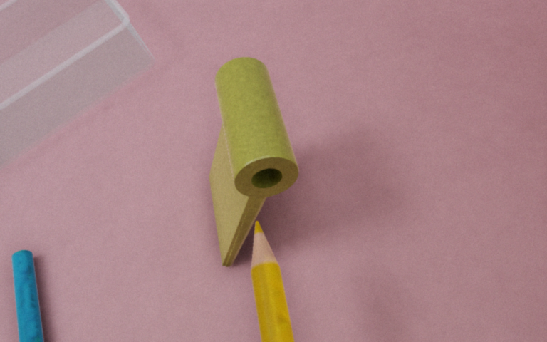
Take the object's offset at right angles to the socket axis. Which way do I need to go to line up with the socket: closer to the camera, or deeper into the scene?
Closer to the camera.
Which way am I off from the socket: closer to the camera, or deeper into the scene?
Deeper into the scene.
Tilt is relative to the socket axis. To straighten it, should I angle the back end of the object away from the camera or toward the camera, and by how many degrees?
Toward the camera, 4 degrees
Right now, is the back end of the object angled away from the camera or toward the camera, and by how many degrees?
Away from the camera, 4 degrees
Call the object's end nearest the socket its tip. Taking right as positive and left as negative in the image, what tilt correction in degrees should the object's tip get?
-2°
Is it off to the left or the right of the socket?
left
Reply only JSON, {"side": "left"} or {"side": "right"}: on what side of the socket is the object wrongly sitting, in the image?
{"side": "left"}
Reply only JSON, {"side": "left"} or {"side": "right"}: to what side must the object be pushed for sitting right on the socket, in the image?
{"side": "right"}
